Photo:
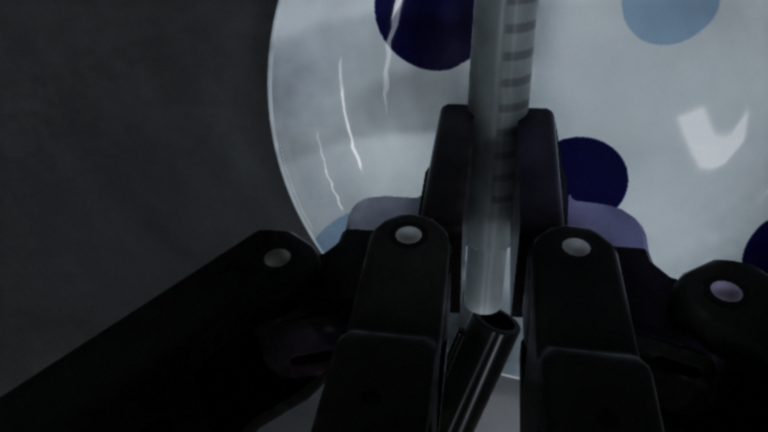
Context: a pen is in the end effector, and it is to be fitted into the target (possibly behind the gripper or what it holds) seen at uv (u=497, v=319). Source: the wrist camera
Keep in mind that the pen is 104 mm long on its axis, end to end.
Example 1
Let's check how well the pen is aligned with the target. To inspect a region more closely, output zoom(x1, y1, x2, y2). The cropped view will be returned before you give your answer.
zoom(390, 200, 560, 370)
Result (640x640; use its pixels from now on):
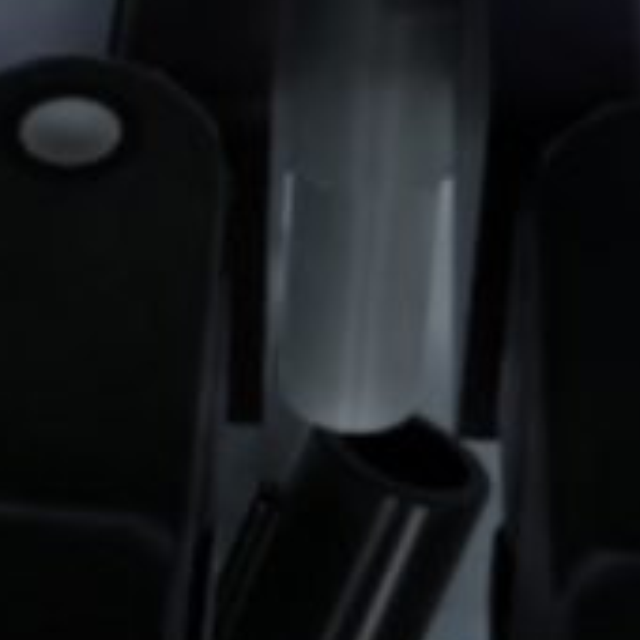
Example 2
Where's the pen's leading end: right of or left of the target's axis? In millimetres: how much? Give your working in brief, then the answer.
Leading end at (349, 386), target at (403, 449)
Gap along the axis ≈ 5.5 mm
Pushed straight in, it lands at (317, 461)
Its miss has a component of 73.5 px left
Scale that way ≈ 16.24 px/mm
Offset = 73.5 / 16.24 = 4.5 mm
=> Left, 4.5 mm
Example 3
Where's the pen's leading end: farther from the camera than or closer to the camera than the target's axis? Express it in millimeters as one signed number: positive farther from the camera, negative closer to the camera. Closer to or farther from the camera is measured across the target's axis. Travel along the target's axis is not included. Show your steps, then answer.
Leading end at (349, 386), target at (403, 449)
Gap along the axis ≈ 5.5 mm
Pushed straight in, it lands at (317, 461)
Its miss has a component of 47.8 px closer to the camera
Scale that way ≈ 6.98 px/mm
Offset = 47.8 / 6.98 = 6.8 mm
=> -6.8
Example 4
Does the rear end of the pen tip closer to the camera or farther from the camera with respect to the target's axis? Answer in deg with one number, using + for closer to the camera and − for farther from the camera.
16
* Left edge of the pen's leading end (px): (282, 370)
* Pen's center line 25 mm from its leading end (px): (376, 35)
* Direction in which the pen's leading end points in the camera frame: [0.02, 0.85, 0.52]
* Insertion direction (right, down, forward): [-0.31, 0.88, 0.36]
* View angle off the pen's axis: 51 deg
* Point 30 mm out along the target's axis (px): (591, 34)
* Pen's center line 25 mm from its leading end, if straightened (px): (509, 24)
